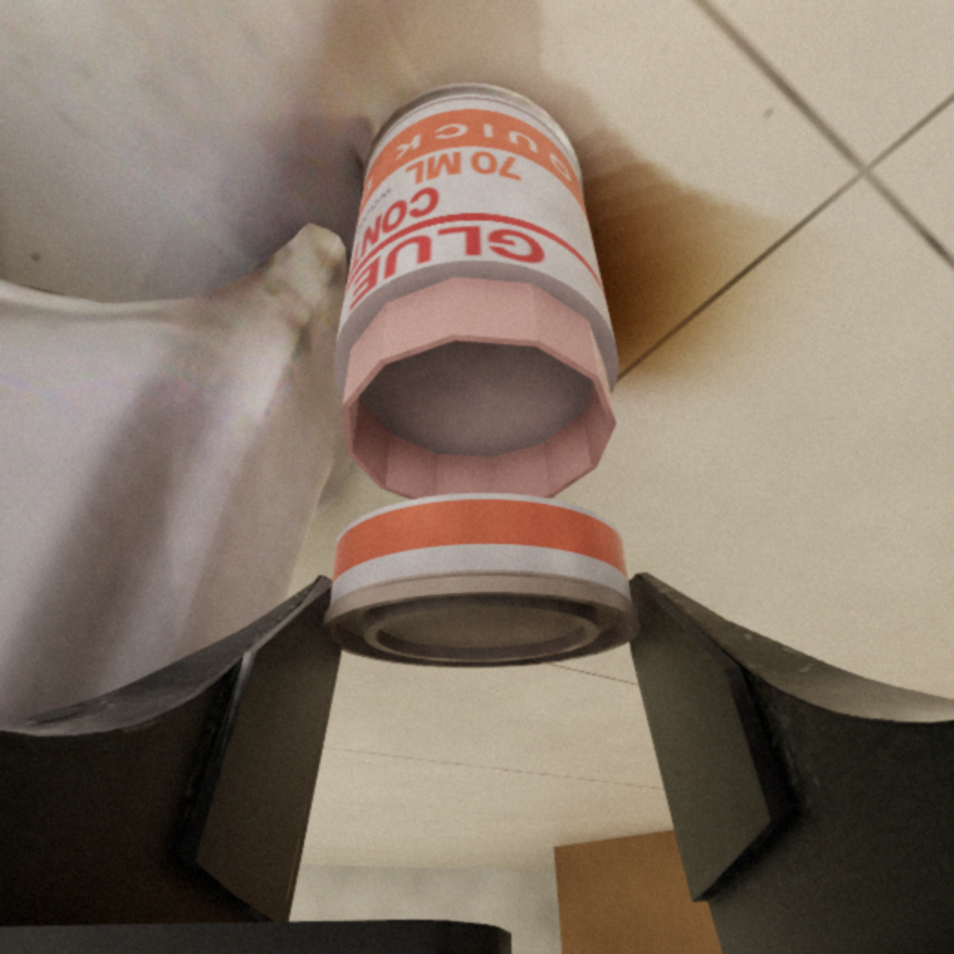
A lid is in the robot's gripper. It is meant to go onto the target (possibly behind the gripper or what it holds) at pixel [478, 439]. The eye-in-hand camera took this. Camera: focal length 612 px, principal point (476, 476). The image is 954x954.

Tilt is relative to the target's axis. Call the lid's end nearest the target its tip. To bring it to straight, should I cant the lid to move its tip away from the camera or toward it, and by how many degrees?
Tip away from the camera, 8°
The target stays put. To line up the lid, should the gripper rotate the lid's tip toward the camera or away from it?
Rotate the tip 8° away from the camera.
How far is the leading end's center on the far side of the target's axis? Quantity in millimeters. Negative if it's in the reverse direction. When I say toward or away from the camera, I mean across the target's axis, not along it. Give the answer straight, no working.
23.9
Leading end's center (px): (480, 555)
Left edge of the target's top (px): (342, 442)
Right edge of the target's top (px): (614, 435)
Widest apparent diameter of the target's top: 272 px
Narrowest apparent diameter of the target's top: 175 px
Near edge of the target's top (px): (475, 333)
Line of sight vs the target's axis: 50°
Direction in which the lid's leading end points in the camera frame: [-0.02, -0.88, 0.47]
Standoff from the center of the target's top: 16.5 mm
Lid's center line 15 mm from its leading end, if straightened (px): (481, 613)
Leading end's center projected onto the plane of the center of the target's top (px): (478, 498)
